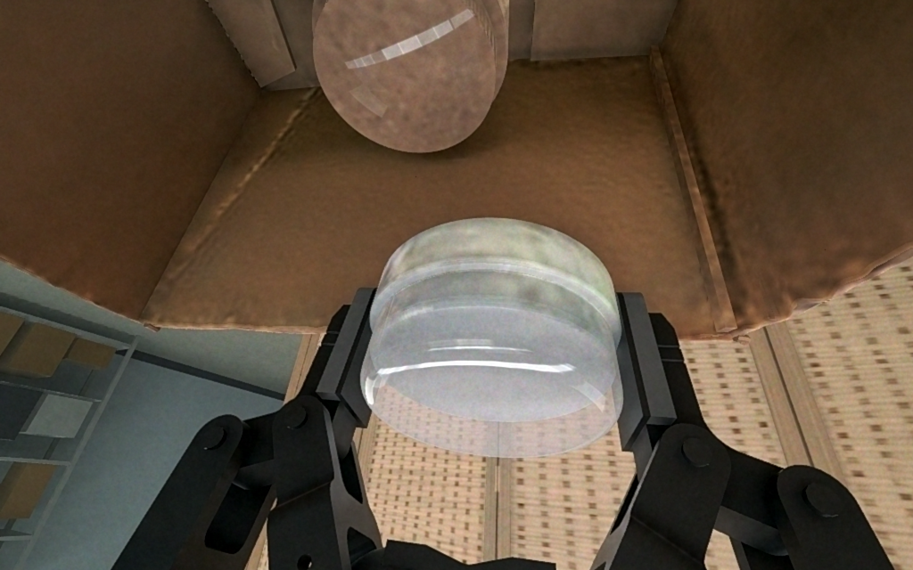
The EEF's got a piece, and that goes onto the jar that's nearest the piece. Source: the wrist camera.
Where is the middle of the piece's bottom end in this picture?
[492, 305]
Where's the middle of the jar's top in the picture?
[405, 81]
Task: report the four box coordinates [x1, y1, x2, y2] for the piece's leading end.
[381, 216, 613, 362]
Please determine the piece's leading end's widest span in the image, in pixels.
233 px
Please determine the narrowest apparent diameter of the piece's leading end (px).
144 px
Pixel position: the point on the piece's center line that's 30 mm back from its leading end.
[486, 396]
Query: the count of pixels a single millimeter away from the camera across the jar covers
2.8
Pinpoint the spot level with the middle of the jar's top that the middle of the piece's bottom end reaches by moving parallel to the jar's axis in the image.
[497, 152]
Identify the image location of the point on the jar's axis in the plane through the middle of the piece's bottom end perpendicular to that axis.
[367, 248]
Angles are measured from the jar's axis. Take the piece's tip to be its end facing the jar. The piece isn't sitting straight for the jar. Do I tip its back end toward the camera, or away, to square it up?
Away
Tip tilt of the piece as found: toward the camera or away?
As found, the tip is tilted 11.0° away from the camera.
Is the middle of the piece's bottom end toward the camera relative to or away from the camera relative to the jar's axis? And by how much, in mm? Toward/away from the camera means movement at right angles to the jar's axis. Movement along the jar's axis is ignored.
Away, 24.3 mm
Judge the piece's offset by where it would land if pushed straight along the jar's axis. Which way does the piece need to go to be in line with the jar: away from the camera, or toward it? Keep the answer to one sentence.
It needs to go toward the camera.
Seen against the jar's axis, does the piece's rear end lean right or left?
Left
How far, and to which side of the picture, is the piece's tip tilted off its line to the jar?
3.7° to the right
